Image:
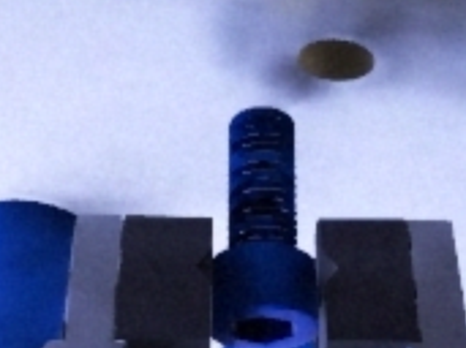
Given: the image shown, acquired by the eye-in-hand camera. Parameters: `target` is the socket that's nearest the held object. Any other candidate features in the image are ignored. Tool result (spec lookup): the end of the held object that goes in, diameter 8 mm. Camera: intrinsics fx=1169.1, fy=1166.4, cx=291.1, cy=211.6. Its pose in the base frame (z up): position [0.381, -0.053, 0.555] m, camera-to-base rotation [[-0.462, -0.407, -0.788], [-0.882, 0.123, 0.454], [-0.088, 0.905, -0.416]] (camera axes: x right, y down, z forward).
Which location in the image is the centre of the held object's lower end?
(261, 123)

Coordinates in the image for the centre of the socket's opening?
(336, 61)

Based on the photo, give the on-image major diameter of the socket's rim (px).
76

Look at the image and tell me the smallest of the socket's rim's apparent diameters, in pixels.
40

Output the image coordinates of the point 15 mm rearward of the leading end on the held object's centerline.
(262, 229)

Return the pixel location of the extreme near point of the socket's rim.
(339, 40)

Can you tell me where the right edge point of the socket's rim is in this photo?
(374, 65)

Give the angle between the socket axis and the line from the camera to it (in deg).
58

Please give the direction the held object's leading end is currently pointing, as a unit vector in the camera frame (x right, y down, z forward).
[-0.02, -0.86, 0.52]

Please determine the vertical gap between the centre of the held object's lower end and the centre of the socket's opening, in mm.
4.9

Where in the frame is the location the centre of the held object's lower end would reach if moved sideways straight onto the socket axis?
(333, 96)

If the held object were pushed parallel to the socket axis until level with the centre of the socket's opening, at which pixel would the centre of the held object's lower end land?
(265, 89)

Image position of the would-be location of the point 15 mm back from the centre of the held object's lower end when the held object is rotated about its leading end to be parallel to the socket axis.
(248, 235)

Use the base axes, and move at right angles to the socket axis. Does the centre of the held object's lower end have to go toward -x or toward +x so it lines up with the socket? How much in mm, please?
2.8 mm +x

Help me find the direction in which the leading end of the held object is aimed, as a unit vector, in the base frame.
[-0.05, 0.15, -0.99]

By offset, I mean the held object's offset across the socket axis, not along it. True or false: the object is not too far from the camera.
False

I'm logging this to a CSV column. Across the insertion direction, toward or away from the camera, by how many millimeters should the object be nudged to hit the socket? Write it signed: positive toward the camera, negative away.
8.0

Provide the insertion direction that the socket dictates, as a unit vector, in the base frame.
[0.00, 0.00, -1.00]

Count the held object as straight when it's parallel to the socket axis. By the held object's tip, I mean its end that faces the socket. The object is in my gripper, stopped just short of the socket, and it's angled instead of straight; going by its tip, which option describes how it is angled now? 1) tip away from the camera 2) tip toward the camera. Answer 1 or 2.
1

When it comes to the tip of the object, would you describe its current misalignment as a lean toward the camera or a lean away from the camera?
Away

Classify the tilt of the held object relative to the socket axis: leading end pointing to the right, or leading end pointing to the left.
left

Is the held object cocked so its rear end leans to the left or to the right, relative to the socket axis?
right

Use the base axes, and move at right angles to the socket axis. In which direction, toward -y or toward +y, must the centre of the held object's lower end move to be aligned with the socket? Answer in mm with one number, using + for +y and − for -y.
-11.1

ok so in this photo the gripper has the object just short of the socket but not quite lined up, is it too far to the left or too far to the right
too far to the left
